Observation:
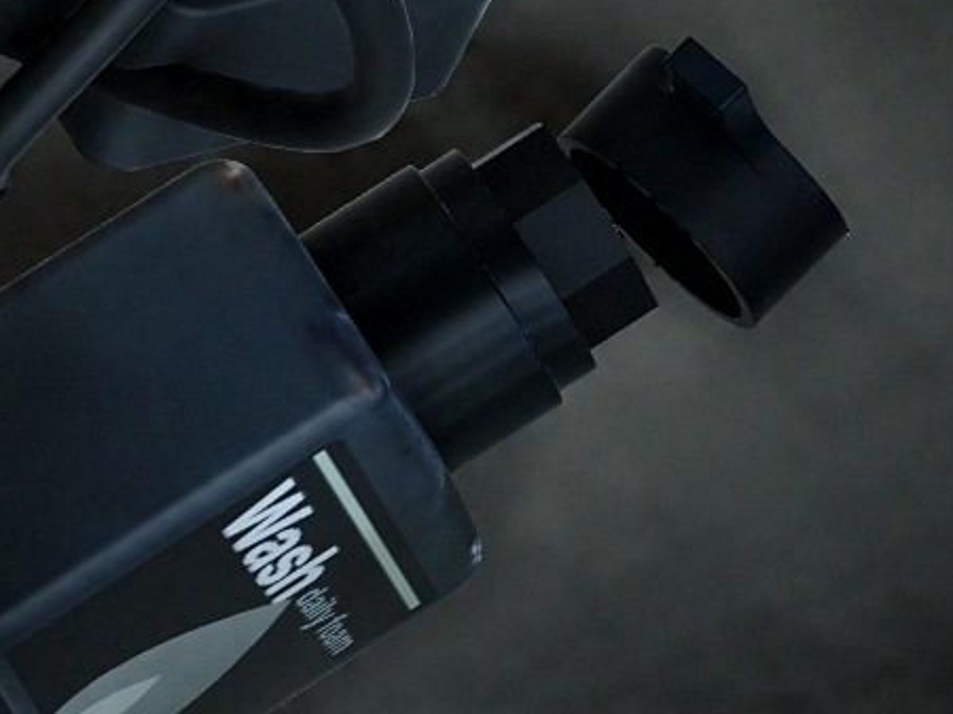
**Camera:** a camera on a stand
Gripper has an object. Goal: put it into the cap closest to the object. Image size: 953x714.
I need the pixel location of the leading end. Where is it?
(597, 213)
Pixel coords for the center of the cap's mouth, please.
(655, 233)
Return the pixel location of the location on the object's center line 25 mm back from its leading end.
(403, 338)
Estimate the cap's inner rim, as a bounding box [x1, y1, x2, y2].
[569, 147, 741, 318]
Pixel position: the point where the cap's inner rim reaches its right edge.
(741, 317)
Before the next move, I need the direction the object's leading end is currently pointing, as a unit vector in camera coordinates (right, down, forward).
[0.84, -0.54, 0.11]
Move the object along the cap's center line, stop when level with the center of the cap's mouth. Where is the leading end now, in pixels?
(626, 183)
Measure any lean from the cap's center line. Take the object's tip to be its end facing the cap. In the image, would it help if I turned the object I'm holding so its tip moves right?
No
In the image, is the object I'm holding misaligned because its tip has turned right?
Yes
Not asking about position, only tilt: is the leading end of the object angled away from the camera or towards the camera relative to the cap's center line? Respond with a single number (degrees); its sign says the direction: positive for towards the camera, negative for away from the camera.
6
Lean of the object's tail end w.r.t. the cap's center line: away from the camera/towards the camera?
away
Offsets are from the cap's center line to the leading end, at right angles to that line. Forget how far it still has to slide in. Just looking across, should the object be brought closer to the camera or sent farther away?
farther away
